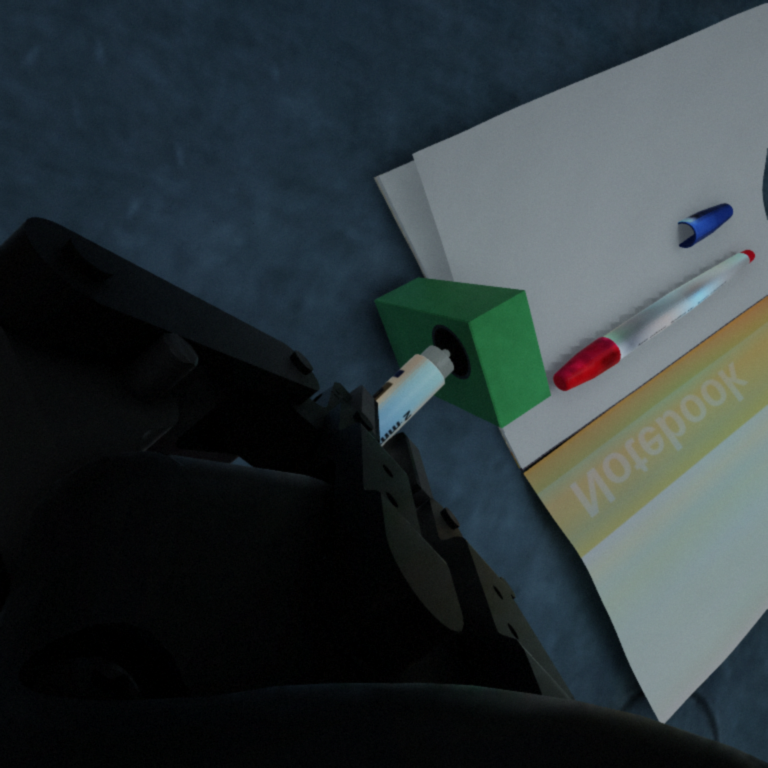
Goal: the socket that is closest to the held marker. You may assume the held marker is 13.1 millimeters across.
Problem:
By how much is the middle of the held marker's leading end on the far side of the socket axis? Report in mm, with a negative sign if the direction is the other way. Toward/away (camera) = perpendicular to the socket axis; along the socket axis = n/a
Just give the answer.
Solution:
-7.6

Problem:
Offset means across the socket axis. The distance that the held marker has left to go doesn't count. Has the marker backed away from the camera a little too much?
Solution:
No

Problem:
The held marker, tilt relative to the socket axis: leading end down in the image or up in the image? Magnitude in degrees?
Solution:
13° up

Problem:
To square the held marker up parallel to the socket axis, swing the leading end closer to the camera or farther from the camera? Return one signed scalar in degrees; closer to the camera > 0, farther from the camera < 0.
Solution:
-3

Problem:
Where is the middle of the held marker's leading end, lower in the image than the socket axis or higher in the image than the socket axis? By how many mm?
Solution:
0.8 mm higher

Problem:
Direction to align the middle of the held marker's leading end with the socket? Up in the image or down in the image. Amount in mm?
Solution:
0.8 mm down

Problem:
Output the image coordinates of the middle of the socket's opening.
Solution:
[450, 352]

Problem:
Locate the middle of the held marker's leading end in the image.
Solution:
[448, 351]

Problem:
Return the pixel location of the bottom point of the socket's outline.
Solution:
[464, 375]

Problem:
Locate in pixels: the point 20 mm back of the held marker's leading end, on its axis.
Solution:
[405, 393]

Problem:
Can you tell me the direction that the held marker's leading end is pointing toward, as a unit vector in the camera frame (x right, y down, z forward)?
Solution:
[0.70, -0.67, 0.25]

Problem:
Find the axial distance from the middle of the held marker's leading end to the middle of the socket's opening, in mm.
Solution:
4.1

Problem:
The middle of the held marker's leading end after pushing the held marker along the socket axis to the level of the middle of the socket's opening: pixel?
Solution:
[458, 345]

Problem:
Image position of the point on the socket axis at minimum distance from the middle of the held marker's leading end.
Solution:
[441, 358]
